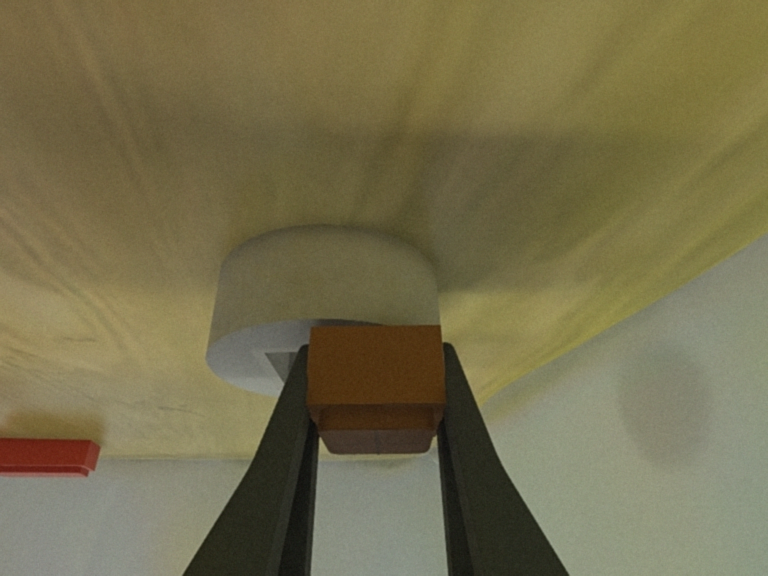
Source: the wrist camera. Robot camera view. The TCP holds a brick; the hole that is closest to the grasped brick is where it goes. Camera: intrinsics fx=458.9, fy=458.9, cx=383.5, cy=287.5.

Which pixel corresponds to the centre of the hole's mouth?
(327, 370)

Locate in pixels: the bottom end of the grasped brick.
(377, 351)

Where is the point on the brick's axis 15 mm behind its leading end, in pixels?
(377, 406)

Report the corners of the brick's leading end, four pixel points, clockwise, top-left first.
(310, 326), (441, 324), (431, 372), (326, 373)

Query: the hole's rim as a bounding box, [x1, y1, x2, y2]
[263, 349, 380, 387]

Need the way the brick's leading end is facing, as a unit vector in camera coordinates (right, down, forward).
[-0.01, -0.86, 0.52]

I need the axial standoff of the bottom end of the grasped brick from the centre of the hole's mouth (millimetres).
2.7

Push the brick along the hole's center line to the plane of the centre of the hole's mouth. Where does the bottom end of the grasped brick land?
(377, 342)

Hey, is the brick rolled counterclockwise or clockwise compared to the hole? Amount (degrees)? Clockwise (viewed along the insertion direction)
0°

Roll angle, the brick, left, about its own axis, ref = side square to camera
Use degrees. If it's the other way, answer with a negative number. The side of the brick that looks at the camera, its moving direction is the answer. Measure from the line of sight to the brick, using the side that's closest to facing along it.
2

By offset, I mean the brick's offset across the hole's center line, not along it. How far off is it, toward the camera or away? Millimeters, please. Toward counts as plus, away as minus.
+22.7 mm

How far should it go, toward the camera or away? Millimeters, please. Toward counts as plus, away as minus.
-22.7 mm

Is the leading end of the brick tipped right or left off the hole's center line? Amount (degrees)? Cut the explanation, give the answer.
1° right

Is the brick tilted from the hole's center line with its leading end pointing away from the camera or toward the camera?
away

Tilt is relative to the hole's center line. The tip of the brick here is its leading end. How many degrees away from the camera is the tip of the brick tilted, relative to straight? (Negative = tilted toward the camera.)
2°

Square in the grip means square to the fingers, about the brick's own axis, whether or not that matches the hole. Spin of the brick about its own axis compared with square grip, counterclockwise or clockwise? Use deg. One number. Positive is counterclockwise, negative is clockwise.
1

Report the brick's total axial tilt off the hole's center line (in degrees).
2
